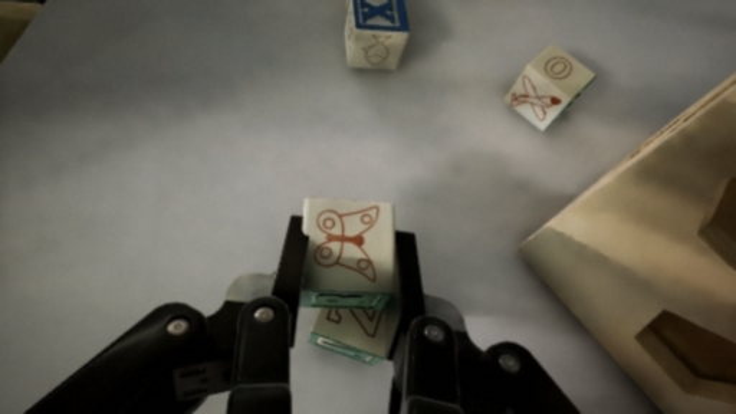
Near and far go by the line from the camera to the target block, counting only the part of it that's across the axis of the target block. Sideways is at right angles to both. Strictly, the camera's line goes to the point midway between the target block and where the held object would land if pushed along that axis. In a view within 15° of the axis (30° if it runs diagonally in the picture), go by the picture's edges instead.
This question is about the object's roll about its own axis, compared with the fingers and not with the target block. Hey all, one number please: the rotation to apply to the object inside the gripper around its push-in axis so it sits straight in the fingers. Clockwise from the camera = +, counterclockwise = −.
5°
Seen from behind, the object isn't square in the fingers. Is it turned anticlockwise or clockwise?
anticlockwise
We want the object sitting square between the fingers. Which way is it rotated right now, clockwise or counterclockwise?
Right now it's rotated counterclockwise, by 5°.
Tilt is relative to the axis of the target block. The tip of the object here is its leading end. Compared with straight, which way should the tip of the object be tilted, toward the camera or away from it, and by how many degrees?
Toward the camera, 2°
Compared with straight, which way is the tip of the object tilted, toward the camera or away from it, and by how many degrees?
Away from the camera, 2°
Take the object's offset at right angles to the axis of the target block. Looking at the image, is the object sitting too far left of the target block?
Yes
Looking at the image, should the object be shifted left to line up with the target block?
No
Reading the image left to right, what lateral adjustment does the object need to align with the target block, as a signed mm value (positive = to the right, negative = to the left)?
+12 mm
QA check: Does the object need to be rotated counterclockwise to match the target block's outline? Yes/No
No
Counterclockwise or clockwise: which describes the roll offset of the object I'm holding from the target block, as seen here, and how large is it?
Counterclockwise, 18°.
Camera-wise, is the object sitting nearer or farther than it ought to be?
farther
